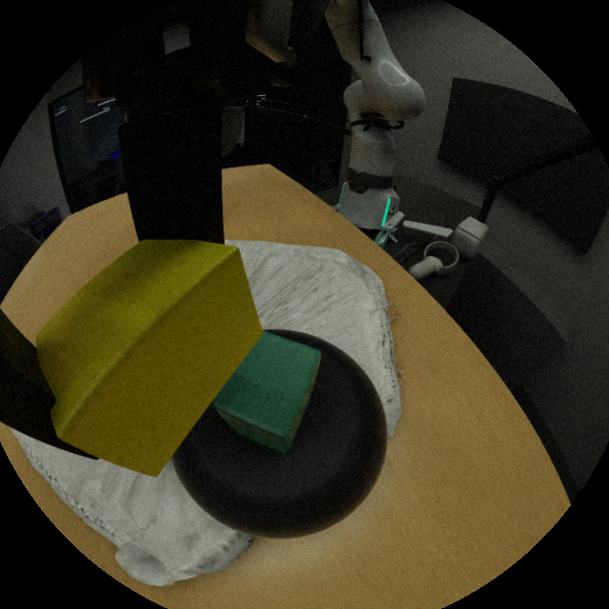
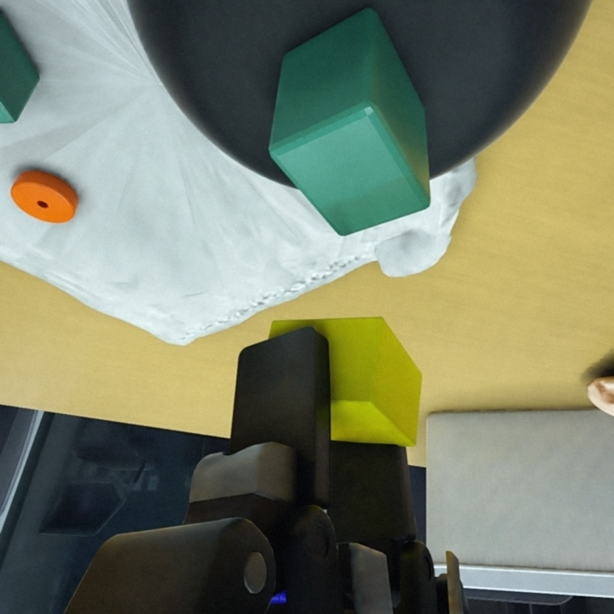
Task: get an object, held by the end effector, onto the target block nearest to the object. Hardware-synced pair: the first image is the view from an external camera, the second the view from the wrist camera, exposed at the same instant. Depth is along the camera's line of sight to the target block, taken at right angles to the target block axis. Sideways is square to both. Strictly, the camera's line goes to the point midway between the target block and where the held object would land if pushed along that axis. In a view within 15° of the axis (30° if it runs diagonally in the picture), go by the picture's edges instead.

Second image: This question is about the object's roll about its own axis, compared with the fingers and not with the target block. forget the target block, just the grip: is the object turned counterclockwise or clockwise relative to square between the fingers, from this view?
clockwise
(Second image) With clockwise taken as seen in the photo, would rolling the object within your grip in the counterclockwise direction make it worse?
No
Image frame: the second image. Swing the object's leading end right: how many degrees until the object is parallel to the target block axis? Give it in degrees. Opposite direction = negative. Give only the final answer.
-7
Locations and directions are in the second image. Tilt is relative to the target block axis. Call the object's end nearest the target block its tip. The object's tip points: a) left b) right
b
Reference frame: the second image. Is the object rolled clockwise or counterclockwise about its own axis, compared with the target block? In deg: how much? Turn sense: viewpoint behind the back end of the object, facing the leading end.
clockwise, 7°
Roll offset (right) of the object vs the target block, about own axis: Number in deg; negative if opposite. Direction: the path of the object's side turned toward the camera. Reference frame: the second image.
7
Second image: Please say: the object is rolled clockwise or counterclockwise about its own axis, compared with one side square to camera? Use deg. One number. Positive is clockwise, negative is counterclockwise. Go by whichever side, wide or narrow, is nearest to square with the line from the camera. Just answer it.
-25
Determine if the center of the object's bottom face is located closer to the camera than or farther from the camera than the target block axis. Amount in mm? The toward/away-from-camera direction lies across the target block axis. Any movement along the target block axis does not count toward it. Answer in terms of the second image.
farther, 25.5 mm
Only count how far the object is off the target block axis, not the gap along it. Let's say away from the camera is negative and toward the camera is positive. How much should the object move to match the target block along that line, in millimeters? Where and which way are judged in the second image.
+25.5 mm
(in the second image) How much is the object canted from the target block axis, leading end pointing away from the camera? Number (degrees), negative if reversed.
-4
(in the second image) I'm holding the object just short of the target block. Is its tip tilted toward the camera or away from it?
Toward the camera.
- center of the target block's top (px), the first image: (268, 376)
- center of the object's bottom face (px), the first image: (165, 368)
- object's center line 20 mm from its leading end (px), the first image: (110, 298)
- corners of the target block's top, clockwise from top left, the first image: (257, 326), (322, 349), (286, 438), (209, 403)
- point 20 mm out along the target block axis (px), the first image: (264, 344)
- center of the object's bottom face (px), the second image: (351, 348)
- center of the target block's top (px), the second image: (353, 183)
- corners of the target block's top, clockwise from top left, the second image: (265, 154), (371, 106), (432, 210), (339, 240)
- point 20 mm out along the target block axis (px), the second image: (350, 245)
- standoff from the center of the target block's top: 33.9 mm
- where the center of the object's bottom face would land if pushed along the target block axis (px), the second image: (354, 245)
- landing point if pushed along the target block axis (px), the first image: (209, 417)
